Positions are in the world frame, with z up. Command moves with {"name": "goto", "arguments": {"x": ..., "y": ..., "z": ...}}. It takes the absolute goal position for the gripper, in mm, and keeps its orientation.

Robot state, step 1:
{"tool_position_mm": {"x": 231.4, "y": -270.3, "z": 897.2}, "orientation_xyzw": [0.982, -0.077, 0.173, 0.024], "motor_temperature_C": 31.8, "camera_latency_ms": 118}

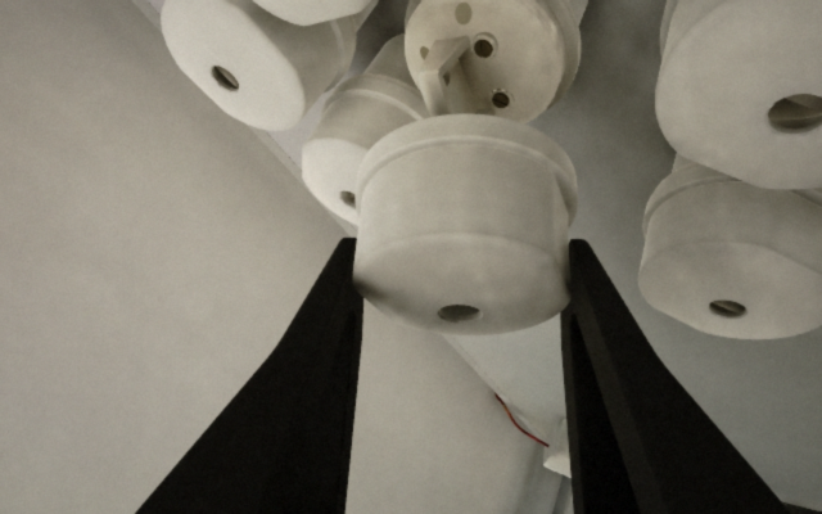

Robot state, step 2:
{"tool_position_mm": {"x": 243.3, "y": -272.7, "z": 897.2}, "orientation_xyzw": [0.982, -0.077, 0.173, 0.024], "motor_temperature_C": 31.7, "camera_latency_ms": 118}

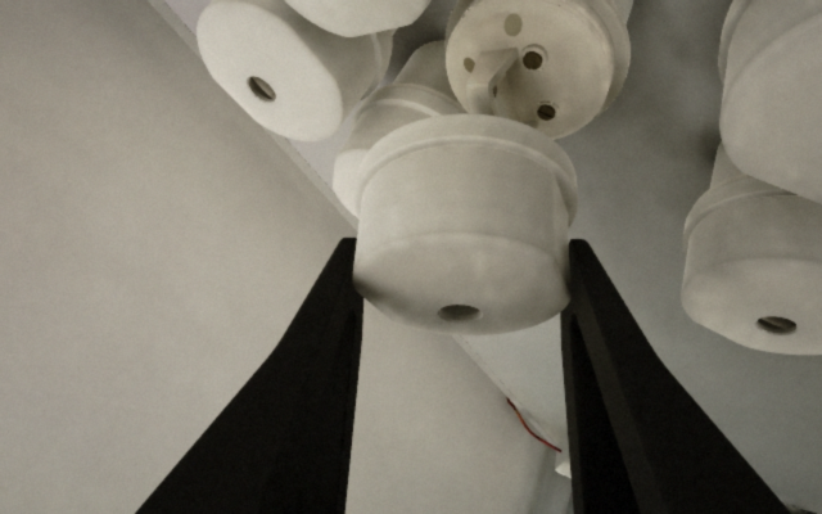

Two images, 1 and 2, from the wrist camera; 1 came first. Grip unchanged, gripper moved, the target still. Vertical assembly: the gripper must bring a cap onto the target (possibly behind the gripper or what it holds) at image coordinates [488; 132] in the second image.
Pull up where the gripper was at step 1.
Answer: {"x": 231.4, "y": -270.3, "z": 897.2}

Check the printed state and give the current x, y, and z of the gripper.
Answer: {"x": 243.3, "y": -272.7, "z": 897.2}

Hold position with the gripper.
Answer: {"name": "goto", "arguments": {"x": 243.3, "y": -272.7, "z": 897.2}}

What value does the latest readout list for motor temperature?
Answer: 31.7 C
